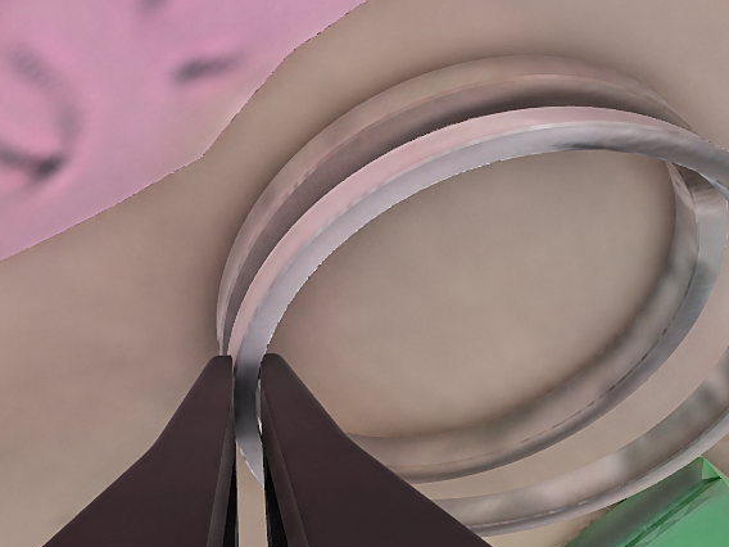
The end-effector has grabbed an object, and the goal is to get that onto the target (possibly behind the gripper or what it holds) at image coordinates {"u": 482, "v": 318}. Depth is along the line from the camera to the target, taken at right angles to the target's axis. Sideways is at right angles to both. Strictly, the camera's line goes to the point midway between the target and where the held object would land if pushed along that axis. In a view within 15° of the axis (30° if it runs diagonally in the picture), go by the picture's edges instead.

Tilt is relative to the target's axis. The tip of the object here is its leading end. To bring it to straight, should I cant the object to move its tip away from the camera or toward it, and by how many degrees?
Tip toward the camera, 5°
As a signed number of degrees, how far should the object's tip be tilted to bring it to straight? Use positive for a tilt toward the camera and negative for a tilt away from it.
+5°
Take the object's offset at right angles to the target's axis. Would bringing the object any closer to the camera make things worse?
Yes
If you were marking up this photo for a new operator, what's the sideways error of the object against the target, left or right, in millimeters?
Left, 1.4 mm
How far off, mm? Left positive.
1.4 mm
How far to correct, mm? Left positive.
-1.4 mm
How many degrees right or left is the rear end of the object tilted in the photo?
6° left.
